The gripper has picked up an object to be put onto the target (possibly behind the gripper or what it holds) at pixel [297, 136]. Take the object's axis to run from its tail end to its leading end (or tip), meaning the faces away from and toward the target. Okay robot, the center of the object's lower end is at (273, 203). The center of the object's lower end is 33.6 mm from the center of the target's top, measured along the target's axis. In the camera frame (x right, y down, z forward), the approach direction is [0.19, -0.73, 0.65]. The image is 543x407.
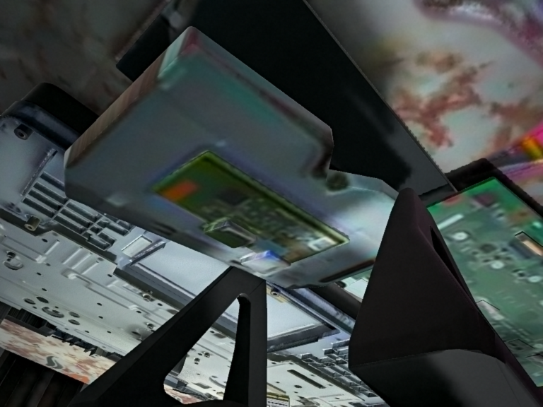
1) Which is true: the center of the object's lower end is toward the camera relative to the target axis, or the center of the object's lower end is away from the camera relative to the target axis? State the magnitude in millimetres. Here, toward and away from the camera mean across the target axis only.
2.1 mm away

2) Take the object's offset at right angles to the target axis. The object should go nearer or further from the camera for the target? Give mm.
Nearer, 2.1 mm.

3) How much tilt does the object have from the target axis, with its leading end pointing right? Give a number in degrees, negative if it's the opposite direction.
-14

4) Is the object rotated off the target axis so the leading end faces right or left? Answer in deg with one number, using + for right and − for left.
-14

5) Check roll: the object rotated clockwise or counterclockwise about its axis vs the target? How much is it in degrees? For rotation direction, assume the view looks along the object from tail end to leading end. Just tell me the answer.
2° clockwise

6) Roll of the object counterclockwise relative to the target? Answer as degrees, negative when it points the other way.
-2

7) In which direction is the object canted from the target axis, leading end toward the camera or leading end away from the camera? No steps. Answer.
Toward

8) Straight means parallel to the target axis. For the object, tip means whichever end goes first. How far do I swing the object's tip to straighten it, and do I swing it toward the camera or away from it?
5°, away from the camera

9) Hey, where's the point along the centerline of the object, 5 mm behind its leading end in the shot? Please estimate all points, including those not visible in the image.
(274, 216)

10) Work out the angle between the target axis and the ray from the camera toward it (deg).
39

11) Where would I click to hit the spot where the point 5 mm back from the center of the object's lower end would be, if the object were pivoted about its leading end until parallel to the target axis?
(270, 215)

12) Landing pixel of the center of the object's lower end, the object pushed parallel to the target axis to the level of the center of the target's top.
(289, 139)
